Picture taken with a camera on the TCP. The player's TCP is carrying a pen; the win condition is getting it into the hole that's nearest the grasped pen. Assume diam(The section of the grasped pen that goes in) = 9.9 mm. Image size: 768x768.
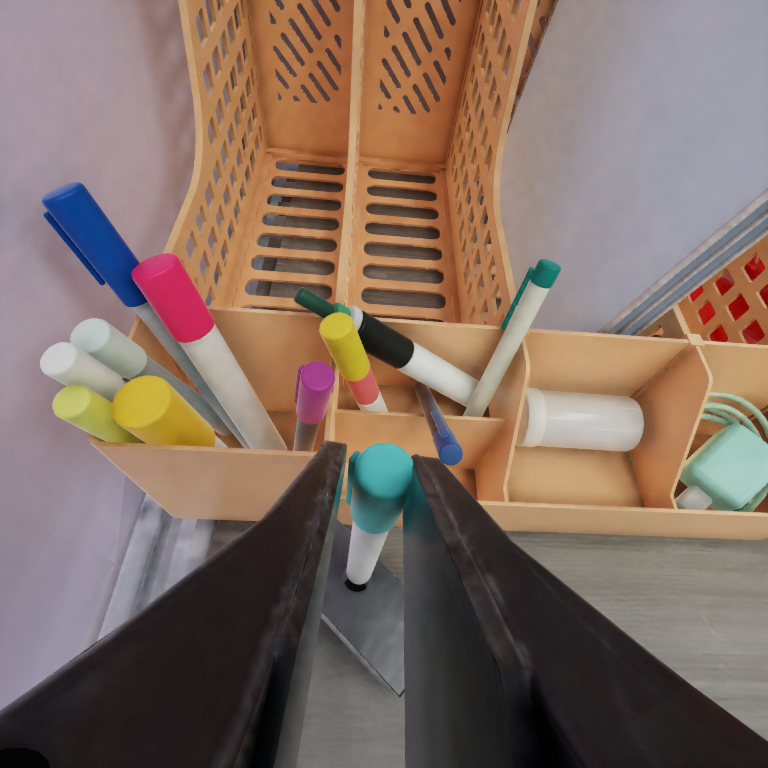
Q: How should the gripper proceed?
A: Move the pen 0.5 mm left and 1.6 mm down in the image. Then guide it straight in.
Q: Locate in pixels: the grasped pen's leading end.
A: [359, 571]
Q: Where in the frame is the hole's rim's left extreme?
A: [343, 576]
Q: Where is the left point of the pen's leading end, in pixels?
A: [346, 571]
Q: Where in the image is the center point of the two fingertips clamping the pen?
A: [387, 441]
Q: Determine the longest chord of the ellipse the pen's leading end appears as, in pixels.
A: 27
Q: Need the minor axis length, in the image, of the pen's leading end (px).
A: 25
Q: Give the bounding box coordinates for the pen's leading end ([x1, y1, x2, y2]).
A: [346, 558, 371, 585]
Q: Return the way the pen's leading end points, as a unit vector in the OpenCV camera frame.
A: [-0.10, 0.54, 0.84]
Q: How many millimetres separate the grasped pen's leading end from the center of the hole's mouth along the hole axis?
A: Hard to tell when looking along the axis: probably 0 to 16 mm. A look from the side would help.
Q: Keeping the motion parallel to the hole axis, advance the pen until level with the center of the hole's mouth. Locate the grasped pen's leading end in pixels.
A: [358, 571]
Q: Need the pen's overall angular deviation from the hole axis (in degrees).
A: 1
